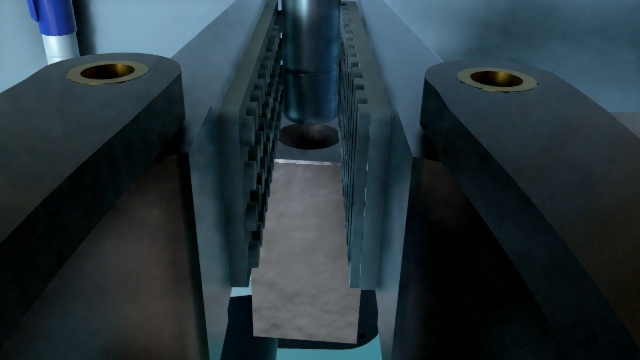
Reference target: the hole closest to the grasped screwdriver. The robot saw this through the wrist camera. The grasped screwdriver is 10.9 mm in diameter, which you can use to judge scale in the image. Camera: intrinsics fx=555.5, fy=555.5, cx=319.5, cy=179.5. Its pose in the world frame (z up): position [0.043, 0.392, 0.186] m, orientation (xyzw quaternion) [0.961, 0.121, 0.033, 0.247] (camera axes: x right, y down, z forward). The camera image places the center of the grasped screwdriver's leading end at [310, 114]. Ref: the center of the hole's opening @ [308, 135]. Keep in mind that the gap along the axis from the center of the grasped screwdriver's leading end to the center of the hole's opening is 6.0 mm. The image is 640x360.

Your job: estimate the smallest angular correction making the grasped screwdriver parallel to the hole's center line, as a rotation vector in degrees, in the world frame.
[0, 0, -1]
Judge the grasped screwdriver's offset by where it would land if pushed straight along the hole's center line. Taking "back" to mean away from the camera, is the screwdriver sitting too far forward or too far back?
too far forward
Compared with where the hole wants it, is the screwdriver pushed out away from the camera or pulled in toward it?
Pulled in
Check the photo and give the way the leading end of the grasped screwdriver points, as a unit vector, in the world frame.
[0.23, -0.97, 0.00]
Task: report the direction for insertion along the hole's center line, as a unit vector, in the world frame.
[0.22, -0.98, 0.00]
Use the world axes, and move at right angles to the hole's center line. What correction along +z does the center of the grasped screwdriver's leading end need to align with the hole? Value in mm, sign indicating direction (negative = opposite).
-3
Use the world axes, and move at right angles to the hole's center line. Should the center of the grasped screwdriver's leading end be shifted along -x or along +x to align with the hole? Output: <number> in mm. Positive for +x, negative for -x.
0
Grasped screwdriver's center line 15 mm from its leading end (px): [310, 40]
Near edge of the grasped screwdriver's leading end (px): [309, 125]
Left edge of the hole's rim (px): [276, 134]
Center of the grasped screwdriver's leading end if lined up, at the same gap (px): [309, 108]
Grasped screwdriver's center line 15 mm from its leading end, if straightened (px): [311, 40]
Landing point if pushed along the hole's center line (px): [309, 141]
